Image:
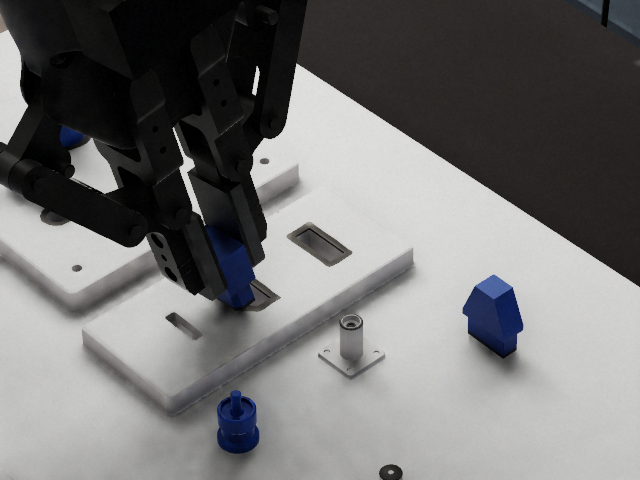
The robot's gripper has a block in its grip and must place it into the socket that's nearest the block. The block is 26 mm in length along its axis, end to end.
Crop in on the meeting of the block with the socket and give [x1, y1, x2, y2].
[180, 230, 310, 360]
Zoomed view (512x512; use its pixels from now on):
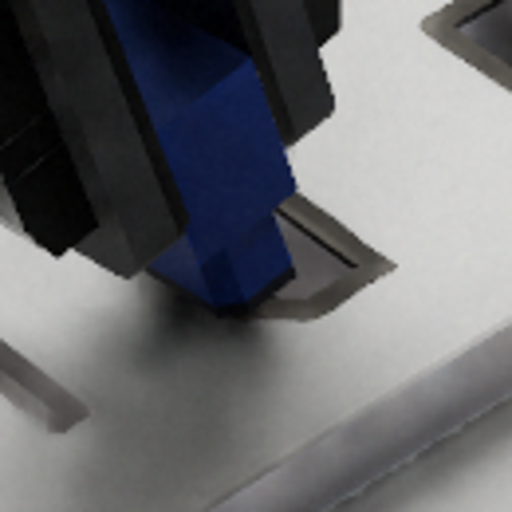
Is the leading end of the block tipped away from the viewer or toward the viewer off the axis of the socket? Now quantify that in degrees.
1 degree toward
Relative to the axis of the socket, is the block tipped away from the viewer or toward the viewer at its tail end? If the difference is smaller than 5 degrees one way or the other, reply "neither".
neither
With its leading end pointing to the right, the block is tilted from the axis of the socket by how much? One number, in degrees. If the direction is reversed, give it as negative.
13
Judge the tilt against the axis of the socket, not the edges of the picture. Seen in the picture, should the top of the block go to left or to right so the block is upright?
right
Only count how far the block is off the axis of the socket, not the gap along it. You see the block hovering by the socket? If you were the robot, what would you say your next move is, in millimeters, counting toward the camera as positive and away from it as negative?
-6.2 mm
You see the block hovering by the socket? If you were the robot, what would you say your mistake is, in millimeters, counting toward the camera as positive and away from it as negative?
+6.2 mm
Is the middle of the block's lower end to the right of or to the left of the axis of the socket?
left
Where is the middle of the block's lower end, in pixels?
[209, 266]
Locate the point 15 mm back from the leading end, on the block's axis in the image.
[164, 145]
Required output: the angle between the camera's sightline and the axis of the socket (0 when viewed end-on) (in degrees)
48
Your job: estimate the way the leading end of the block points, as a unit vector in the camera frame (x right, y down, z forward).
[0.25, 0.74, 0.63]
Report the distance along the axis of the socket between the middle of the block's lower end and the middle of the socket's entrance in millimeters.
2.8 mm
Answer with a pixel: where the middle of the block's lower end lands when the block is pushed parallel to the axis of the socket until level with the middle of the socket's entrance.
[211, 289]
